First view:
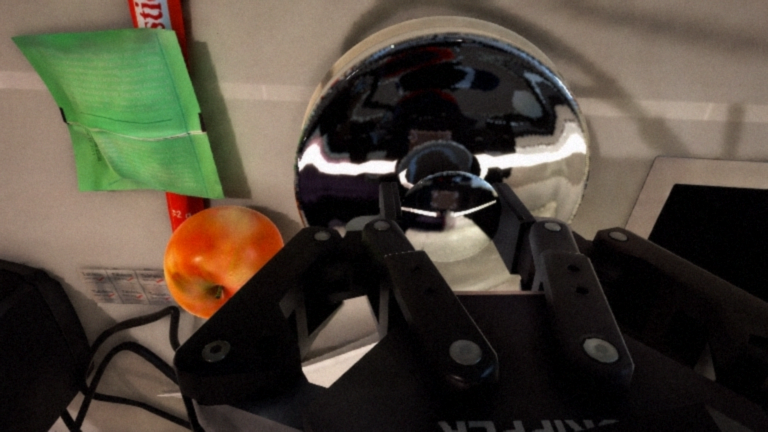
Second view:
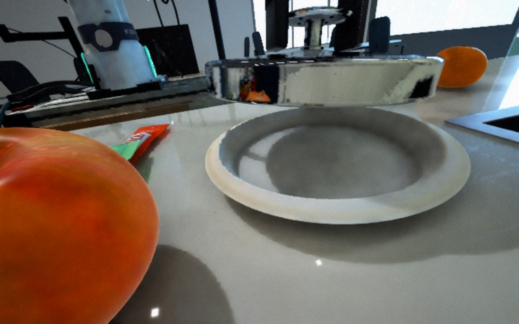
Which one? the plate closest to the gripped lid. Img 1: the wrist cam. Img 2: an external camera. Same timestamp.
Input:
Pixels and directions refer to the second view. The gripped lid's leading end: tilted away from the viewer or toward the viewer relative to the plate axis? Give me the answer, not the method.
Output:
Toward

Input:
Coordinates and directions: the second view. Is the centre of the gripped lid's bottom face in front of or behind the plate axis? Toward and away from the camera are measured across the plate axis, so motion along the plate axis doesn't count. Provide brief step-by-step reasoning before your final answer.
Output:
The second view: leading end at (308, 90), plate at (318, 135)
The first view: leading end at (436, 176), plate at (437, 171)
Let g be the gap along the axis, d the offset away from the second view's camera, and s the offset to the right in the second view
s ≈ -7.0 mm
In the second view it looks 29.7 mm out along the axis: 0.92 g + 0.4 d + 0.01 s = 29.7
In the first view it looks 2.3 mm out along the axis: 0.45 g - 0.74 d + 0.49 s = 2.3
Solving: g = 28.3 mm, d = 9.4 mm
Final answer: Behind

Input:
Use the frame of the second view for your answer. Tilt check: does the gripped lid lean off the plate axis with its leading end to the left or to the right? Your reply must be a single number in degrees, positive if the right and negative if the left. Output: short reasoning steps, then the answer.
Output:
Leading end at (308, 90)
30 mm back along its center line: (312, 36)
If it were straight, that would be at (308, 36)
The difference has a component of 3.9 px to the right
At about 1.77 px/mm, that's 3.9 / 1.77 = 2.2 mm
Its rear end leans asin(2.2 / 30) = 4° that way, so its leading end points to the left
Final answer: -4

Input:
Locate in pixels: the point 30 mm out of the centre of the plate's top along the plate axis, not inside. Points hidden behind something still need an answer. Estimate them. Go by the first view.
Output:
(438, 199)

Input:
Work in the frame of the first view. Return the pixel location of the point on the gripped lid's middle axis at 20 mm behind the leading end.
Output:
(442, 196)

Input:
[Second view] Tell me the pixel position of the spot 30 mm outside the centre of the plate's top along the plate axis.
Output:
(320, 89)

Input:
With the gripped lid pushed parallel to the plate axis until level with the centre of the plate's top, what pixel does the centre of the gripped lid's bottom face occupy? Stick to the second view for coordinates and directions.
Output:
(308, 130)

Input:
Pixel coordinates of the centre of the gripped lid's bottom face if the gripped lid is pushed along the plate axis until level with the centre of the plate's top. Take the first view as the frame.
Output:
(435, 151)

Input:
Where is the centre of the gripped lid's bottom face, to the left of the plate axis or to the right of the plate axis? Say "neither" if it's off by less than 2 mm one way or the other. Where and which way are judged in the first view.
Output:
neither
